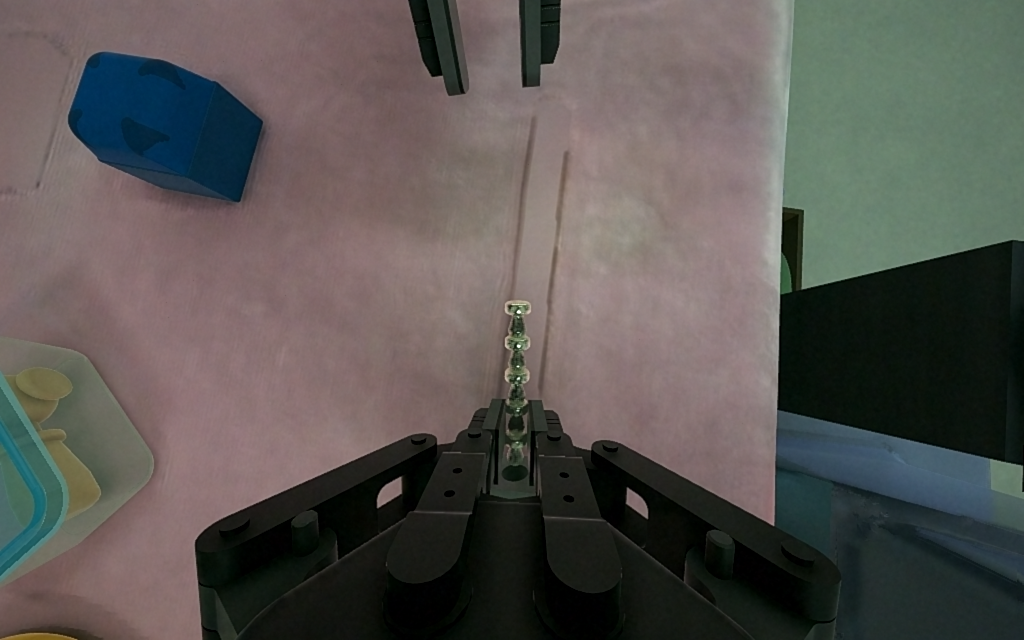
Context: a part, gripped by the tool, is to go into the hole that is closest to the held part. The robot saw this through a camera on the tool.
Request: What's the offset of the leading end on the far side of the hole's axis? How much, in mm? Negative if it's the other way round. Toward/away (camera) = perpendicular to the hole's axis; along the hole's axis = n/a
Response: +5
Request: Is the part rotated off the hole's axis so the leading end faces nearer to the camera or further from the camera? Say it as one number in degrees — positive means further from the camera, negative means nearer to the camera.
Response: +4
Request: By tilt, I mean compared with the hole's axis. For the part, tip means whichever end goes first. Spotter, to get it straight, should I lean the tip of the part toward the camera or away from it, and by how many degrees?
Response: Toward the camera, 4°
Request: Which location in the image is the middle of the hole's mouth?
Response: [514, 472]
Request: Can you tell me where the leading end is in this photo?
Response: [515, 462]
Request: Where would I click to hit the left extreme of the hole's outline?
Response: [501, 473]
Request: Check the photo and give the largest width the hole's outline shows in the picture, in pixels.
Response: 27
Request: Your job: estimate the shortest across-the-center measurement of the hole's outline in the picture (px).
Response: 17
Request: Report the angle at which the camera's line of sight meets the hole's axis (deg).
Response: 55
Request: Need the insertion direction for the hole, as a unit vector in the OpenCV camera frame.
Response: [0.07, 0.99, 0.15]
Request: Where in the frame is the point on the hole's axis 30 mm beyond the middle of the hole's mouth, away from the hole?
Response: [510, 414]
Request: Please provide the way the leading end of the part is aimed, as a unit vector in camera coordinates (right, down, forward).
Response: [-0.01, 0.98, 0.21]
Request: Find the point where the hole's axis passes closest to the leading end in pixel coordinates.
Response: [514, 468]
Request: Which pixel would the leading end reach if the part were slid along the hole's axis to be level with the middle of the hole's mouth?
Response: [515, 466]
